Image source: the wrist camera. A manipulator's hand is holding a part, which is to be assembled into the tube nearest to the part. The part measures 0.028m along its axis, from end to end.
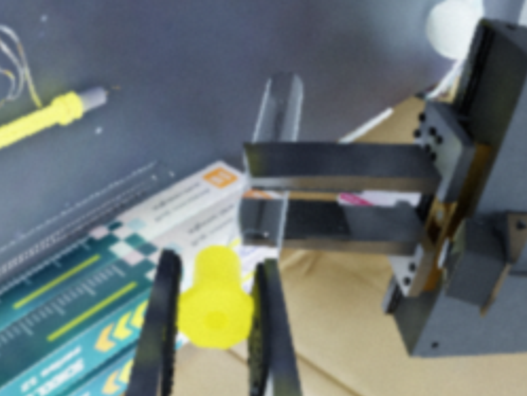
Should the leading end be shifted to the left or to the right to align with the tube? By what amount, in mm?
right, 10.8 mm
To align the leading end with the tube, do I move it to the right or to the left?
right
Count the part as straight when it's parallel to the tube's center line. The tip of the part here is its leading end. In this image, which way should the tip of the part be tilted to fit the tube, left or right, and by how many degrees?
Right, 8 degrees
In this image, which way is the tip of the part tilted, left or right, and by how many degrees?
Left, 8 degrees
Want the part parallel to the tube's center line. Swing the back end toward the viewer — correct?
no
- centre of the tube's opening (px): [252, 252]
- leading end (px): [217, 264]
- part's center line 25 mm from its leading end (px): [215, 313]
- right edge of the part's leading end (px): [241, 267]
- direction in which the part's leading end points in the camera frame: [-0.02, -0.64, 0.77]
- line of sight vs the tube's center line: 40 degrees
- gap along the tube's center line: 9.4 mm
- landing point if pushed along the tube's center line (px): [222, 246]
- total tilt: 9 degrees
